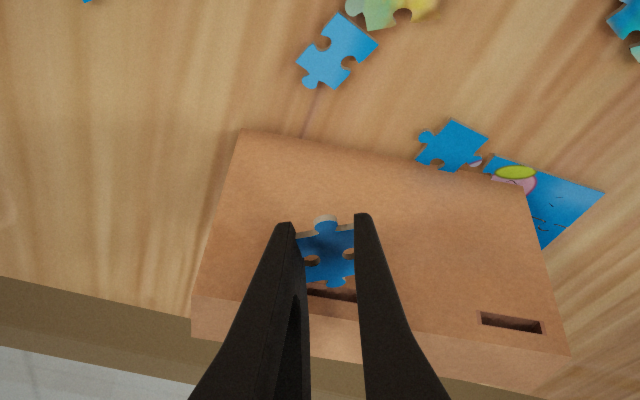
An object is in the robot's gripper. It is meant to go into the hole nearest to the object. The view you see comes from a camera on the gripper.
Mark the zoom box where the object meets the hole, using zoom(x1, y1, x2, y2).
zoom(280, 180, 430, 330)
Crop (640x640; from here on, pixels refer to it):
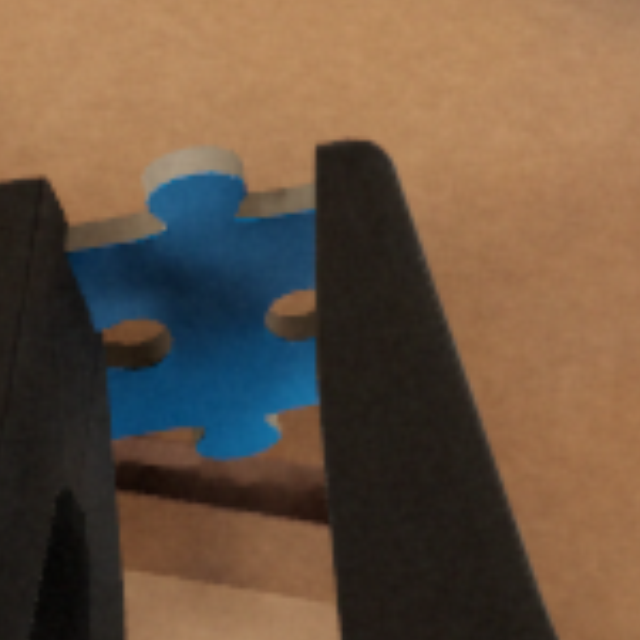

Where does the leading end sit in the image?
[238, 445]

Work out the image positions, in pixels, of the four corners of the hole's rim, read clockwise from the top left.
[86, 428], [355, 474], [354, 530], [79, 483]

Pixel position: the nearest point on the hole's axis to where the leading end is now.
[232, 444]

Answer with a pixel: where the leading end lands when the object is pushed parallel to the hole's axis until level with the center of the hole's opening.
[225, 479]

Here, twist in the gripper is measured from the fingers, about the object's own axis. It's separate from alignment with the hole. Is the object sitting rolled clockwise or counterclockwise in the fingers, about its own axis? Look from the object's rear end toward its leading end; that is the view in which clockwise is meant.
Counterclockwise

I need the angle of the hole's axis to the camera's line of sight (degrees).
34.3

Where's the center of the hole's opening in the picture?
[220, 479]

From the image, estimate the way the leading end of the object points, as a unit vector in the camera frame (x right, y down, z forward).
[0.10, 0.61, 0.79]

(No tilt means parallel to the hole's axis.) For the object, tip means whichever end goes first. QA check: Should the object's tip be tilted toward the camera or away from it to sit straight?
The tip should be tilted 10.4° toward the camera.

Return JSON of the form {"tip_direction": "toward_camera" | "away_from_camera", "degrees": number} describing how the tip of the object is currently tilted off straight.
{"tip_direction": "away_from_camera", "degrees": 10.4}

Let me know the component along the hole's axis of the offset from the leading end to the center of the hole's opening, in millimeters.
4

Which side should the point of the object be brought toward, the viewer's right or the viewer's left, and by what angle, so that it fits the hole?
The viewer's left, 14.0°

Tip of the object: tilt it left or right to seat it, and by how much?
Left by 14.0°

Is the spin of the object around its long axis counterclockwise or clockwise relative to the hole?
Counterclockwise

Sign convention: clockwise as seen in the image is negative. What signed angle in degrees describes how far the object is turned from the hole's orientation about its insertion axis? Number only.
12.5

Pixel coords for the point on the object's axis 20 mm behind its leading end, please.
[208, 268]

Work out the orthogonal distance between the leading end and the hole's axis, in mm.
0
